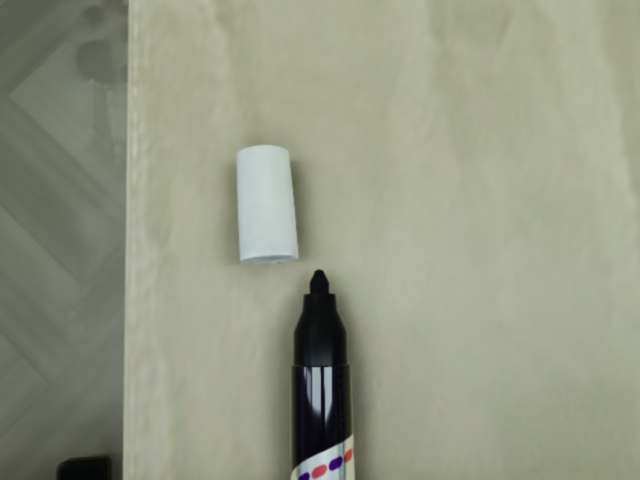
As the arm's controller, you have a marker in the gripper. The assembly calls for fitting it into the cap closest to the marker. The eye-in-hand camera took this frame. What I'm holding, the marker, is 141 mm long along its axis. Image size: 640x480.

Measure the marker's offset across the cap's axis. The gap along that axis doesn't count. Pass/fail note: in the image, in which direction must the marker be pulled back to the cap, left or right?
Left
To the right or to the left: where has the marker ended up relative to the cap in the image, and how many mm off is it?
To the right, 12.2 mm
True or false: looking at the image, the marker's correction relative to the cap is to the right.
False
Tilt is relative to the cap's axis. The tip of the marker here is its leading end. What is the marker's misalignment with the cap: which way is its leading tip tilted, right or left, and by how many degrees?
Right, 4 degrees
